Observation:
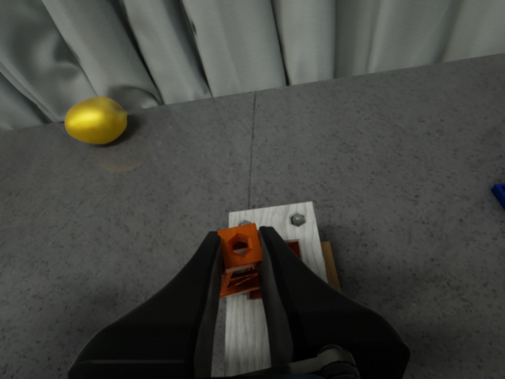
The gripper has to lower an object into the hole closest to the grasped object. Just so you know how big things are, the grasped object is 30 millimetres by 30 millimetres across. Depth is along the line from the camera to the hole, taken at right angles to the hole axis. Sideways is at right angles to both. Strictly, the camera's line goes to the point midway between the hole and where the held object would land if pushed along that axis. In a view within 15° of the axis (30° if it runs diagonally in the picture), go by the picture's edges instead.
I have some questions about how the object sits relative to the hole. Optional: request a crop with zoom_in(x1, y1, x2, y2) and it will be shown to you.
zoom_in(180, 150, 360, 330)
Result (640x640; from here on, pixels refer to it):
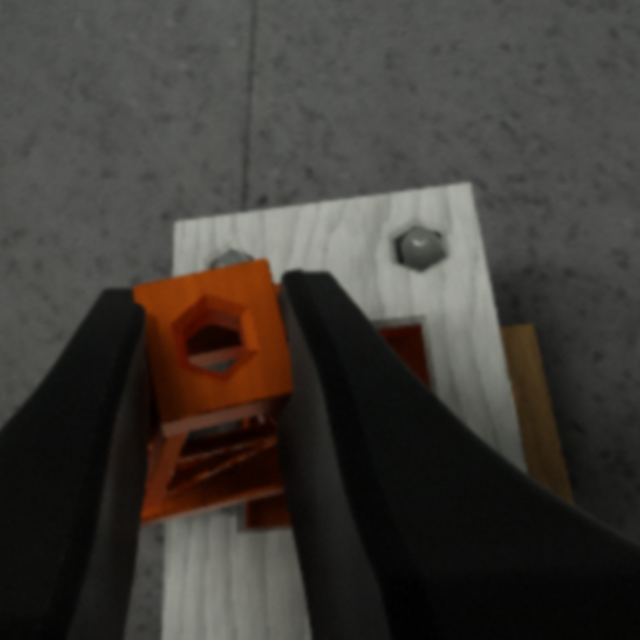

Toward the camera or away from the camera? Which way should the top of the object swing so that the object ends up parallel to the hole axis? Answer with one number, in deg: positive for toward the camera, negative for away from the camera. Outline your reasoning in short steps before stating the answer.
Bottom at (213, 406)
30 mm back along its center line: (214, 359)
If it were straight, that would be at (160, 321)
The difference has a component of 53.4 px toward the camera
At about 6.71 px/mm, that's 53.4 / 6.71 = 8.0 mm
Its top leans asin(8.0 / 30) = 15° that way, so its bottom points away from the camera
Answer: -15

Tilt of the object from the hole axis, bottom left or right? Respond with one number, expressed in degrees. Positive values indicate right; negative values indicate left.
-8

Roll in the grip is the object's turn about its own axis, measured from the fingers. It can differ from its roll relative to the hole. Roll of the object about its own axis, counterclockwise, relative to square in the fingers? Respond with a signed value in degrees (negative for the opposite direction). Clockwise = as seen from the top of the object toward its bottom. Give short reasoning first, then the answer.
Across its bottom, its midline runs from (118, 428) to (305, 385)
Square in the fingers, that would run from (117, 408) to (308, 403)
So it's rolled about 11° counterclockwise
Answer: +11

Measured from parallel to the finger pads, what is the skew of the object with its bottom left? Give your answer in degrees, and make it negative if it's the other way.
0

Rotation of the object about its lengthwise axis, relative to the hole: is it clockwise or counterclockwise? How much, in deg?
Counterclockwise, 11 degrees

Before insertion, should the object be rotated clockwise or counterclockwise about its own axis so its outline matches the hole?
Clockwise

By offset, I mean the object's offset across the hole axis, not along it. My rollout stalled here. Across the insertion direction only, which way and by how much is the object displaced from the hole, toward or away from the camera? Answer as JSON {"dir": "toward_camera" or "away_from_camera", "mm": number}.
{"dir": "away_from_camera", "mm": 7.9}

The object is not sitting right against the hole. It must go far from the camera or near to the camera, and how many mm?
Near to the camera, by 7.9 mm.

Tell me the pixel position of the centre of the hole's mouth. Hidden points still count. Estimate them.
(336, 418)

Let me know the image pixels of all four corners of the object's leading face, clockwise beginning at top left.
(102, 335), (282, 296), (330, 481), (135, 529)

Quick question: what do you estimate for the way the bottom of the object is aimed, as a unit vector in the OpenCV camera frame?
[-0.05, 0.45, 0.89]
